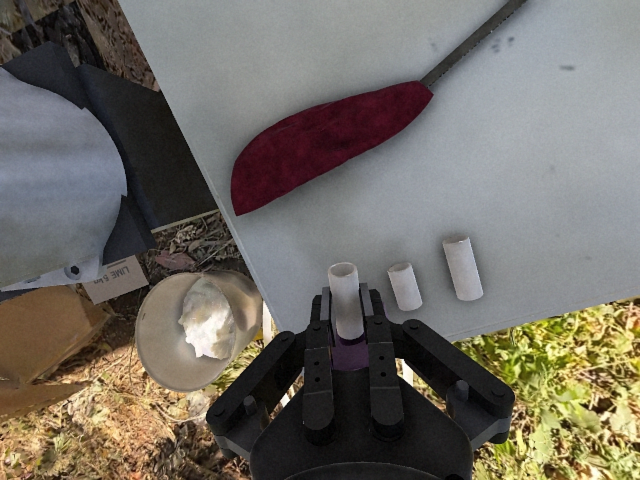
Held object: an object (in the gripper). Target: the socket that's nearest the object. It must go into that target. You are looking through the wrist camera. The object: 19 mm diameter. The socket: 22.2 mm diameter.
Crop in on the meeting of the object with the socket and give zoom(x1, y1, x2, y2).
zoom(280, 240, 400, 360)
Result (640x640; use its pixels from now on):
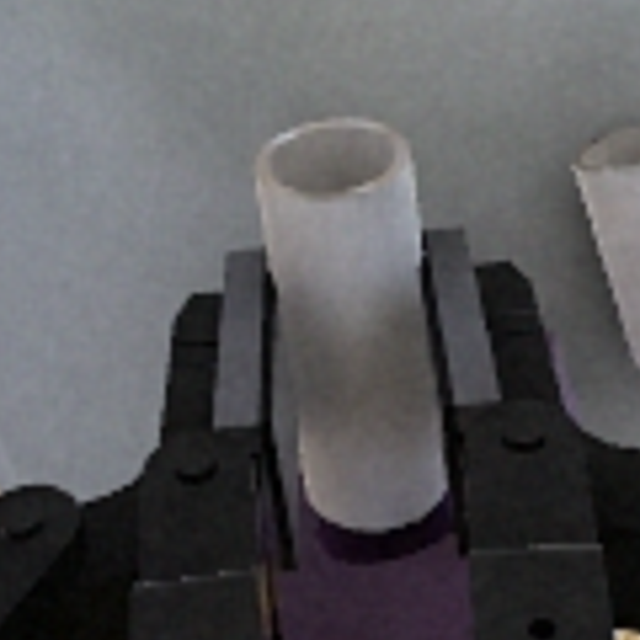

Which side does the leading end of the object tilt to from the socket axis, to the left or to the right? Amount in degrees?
left, 9°

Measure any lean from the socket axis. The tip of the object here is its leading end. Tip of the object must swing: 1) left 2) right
2

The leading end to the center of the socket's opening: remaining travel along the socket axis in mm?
6 mm

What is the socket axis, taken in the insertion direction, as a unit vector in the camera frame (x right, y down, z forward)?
[0.32, 0.93, 0.19]

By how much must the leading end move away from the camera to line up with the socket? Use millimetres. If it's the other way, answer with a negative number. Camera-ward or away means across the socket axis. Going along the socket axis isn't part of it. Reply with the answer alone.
+2

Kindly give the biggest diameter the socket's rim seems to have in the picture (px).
164 px

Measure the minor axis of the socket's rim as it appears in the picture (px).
85 px

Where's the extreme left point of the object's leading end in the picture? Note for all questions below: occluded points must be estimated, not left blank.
(306, 494)

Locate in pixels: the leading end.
(376, 479)

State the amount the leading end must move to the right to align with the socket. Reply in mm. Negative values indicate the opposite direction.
+1

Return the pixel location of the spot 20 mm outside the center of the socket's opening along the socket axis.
(348, 383)

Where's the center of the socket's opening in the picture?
(393, 514)

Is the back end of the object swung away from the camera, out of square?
No

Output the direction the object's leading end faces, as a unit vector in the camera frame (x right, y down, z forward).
[0.15, 0.90, 0.41]

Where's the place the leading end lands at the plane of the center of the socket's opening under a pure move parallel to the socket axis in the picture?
(390, 521)

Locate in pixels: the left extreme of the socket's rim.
(315, 540)
